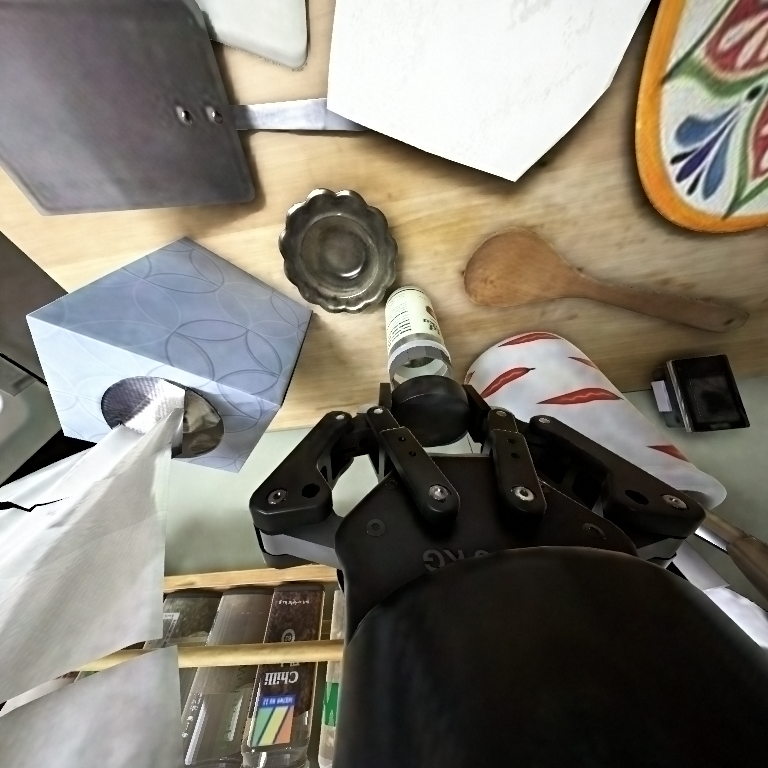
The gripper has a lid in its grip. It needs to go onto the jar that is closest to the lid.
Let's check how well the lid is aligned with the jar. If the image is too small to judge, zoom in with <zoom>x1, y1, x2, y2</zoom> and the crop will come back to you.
<zoom>380, 350, 500, 470</zoom>
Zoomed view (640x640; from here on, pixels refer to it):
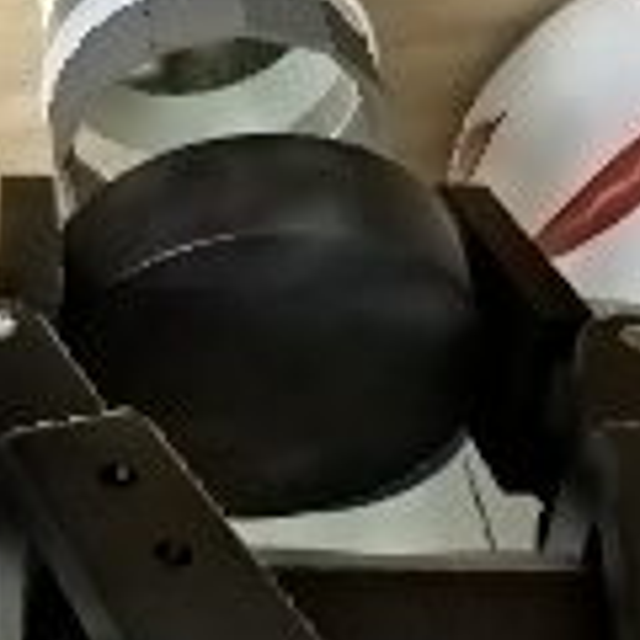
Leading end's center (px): [246, 294]
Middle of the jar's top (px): [222, 160]
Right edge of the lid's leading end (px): [462, 258]
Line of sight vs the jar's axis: 45.3°
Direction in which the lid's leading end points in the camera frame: [0.00, -0.66, 0.75]
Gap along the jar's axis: 24 mm
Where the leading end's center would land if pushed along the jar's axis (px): [220, 160]
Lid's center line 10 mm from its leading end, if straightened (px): [259, 360]
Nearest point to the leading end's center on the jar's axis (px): [248, 294]

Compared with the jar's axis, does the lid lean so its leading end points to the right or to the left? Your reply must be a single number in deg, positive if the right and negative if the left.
0.9

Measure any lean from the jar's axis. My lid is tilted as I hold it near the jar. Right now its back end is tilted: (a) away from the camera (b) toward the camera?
b

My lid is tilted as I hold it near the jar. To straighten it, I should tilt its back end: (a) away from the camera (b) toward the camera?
a

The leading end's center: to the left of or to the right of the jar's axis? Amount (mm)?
0 mm

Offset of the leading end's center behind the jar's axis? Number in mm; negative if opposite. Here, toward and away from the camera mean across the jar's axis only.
0
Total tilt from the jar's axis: 4.3°
